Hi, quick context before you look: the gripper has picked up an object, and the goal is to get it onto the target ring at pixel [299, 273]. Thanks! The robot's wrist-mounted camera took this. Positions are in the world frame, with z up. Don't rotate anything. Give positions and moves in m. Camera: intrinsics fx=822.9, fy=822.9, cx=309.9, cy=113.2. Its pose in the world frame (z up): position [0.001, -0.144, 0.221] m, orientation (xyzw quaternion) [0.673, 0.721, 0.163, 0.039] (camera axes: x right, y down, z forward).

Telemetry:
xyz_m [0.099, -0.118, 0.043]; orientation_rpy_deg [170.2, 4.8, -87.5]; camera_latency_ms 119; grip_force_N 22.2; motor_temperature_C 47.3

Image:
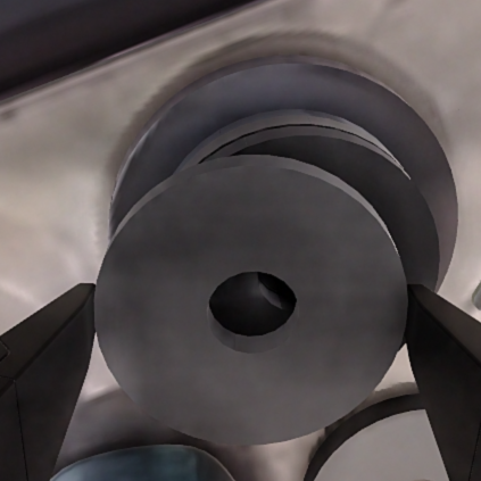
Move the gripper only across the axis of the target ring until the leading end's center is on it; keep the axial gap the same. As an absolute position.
[0.096, -0.106, 0.043]
